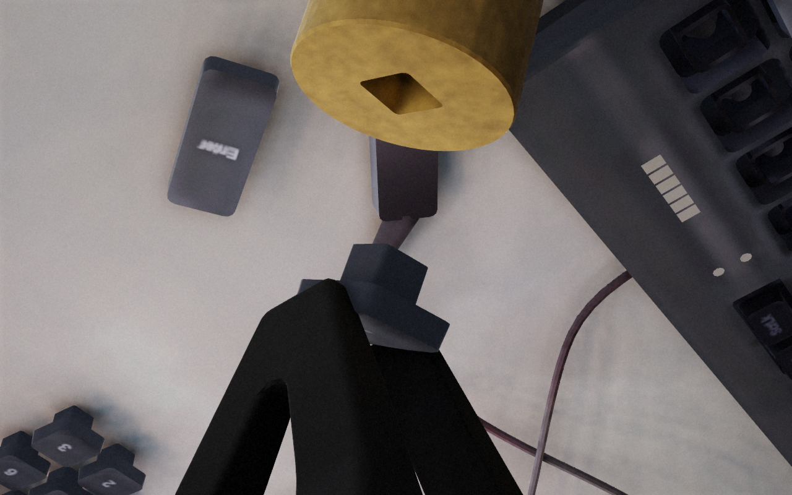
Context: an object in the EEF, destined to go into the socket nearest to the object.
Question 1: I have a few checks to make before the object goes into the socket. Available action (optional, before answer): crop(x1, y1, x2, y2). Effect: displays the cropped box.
crop(230, 10, 670, 450)
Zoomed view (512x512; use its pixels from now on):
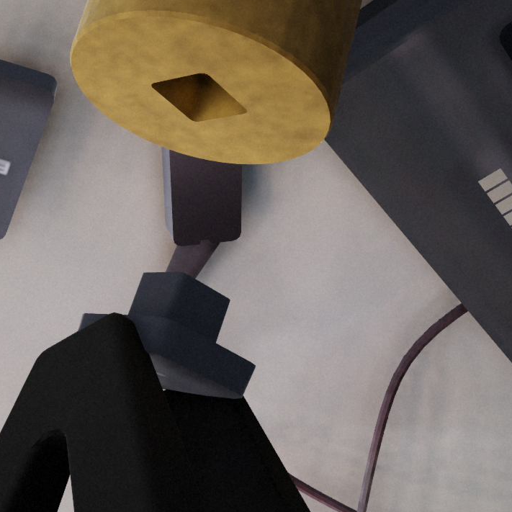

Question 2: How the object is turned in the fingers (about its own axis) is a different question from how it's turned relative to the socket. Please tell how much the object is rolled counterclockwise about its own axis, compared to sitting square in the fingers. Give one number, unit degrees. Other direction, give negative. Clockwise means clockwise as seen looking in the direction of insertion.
+2

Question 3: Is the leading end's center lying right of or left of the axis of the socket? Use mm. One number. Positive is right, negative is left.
+5

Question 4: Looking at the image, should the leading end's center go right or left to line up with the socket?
Left

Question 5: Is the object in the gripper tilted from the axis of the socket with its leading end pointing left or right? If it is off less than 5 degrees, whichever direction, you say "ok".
ok

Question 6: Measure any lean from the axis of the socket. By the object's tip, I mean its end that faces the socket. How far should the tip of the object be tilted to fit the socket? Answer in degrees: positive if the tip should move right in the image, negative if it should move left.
-4°

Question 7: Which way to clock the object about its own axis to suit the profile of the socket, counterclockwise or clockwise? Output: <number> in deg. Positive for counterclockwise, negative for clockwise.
-8

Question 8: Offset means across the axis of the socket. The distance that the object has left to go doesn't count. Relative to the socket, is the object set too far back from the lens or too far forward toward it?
Too far back from the lens, 3 mm.

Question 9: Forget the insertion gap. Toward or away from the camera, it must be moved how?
Toward the camera

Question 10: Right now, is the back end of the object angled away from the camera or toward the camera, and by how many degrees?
Away from the camera, 4 degrees

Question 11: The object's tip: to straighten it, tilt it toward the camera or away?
Away, by 4°.

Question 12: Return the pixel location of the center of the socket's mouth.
(199, 98)

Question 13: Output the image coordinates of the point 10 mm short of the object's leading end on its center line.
(160, 361)

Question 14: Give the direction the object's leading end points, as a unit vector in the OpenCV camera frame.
[0.32, -0.91, 0.27]

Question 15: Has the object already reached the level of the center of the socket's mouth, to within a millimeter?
No

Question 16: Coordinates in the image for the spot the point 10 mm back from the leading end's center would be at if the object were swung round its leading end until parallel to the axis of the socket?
(165, 362)

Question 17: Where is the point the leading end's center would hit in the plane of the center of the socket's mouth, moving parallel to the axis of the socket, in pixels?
(232, 120)

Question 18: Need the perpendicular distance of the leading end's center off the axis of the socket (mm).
6 mm
